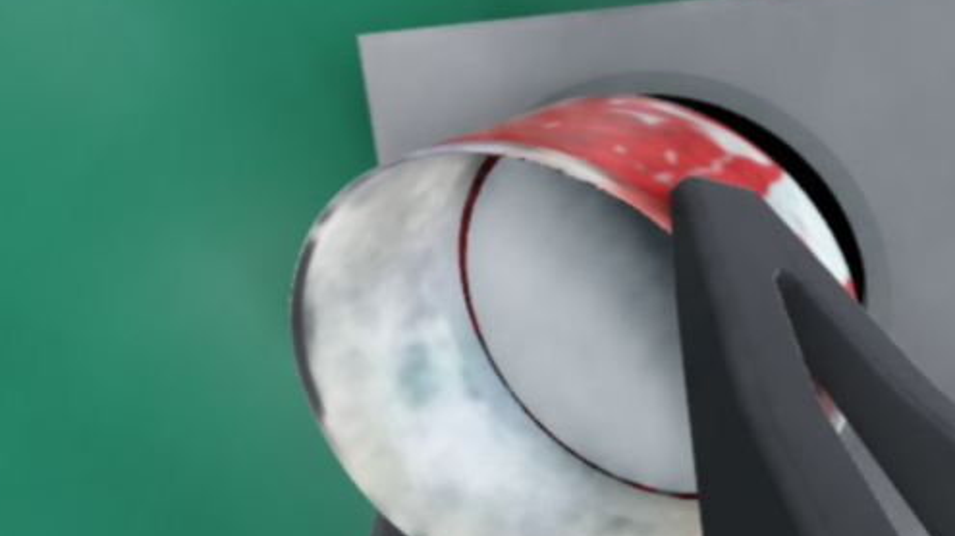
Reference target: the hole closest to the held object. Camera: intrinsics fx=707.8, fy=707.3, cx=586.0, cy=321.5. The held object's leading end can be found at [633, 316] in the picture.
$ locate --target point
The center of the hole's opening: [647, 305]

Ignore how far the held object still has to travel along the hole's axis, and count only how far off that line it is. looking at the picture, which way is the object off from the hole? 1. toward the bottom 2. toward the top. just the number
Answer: 2

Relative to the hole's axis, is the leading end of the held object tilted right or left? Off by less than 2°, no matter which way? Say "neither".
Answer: right

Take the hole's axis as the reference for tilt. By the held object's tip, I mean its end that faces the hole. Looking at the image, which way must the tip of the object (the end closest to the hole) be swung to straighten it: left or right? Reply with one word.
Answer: left

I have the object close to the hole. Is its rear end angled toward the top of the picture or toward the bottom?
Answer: Bottom

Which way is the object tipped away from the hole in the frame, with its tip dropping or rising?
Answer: rising
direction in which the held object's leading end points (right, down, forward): [0.52, -0.42, 0.74]
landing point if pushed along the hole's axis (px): [648, 296]
